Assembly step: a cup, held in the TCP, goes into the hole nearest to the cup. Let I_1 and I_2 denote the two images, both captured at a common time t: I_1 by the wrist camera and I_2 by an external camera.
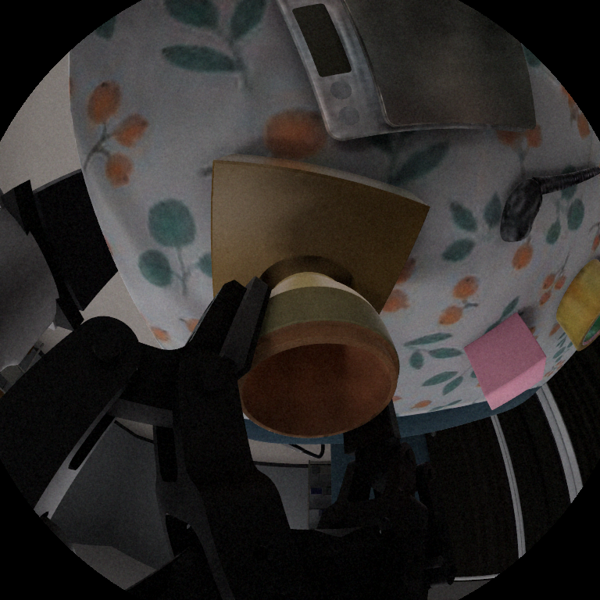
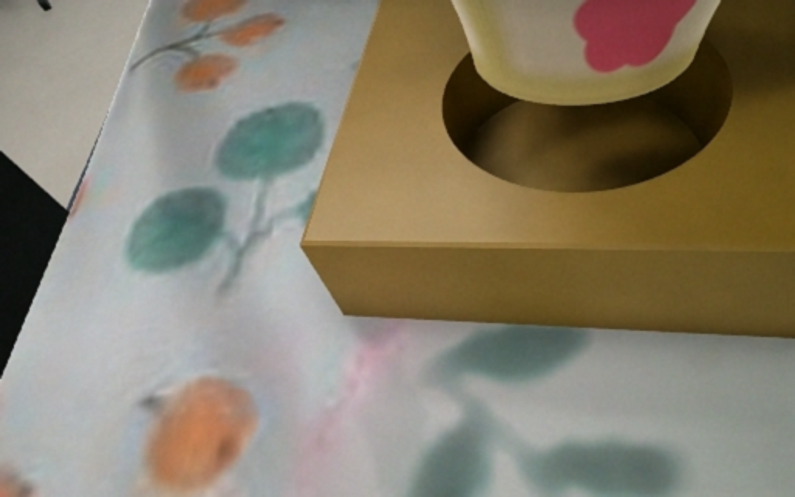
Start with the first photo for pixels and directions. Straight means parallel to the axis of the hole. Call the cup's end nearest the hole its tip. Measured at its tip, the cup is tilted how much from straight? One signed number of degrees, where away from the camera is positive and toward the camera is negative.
+11°

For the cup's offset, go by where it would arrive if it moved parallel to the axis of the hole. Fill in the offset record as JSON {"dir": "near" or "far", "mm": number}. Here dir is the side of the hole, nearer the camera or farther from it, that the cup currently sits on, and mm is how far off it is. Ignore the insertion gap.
{"dir": "near", "mm": 1.3}

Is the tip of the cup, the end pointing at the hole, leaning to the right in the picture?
No
